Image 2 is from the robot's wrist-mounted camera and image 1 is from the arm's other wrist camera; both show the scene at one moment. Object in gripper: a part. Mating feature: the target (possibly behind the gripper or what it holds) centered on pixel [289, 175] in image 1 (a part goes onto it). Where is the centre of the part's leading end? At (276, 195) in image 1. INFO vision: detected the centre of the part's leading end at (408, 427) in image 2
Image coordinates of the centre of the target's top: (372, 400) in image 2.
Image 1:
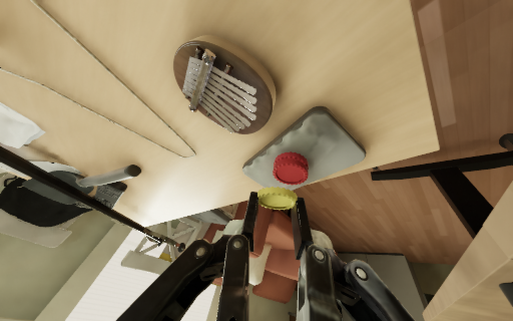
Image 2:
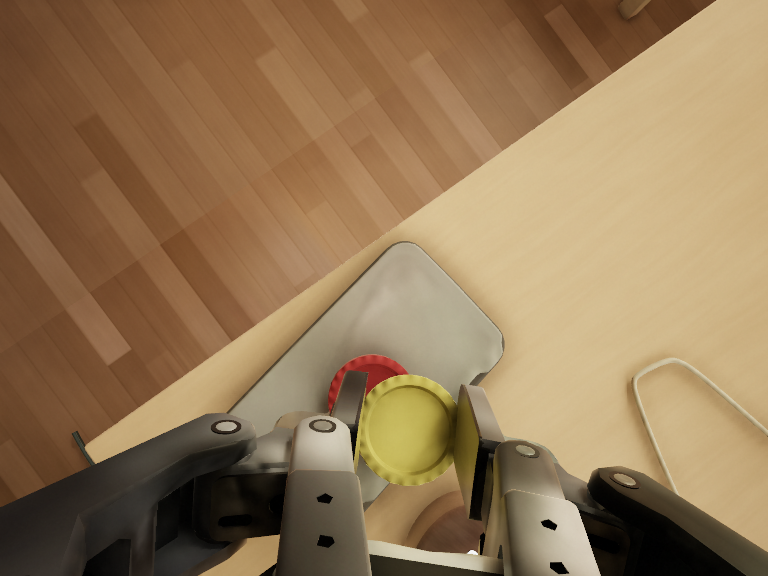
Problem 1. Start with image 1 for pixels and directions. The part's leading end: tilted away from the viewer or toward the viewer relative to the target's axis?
toward
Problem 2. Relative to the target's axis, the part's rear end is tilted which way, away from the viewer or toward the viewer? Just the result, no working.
away
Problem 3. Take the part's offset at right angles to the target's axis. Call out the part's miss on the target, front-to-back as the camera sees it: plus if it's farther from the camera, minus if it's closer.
-3.9 mm
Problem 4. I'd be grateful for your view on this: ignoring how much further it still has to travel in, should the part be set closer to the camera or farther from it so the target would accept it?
farther
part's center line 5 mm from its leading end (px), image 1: (276, 201)
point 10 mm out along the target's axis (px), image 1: (289, 184)
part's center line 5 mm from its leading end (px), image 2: (409, 429)
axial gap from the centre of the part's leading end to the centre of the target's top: 25.0 mm
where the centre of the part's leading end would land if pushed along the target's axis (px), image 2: (397, 412)
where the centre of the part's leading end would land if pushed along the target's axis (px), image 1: (280, 171)
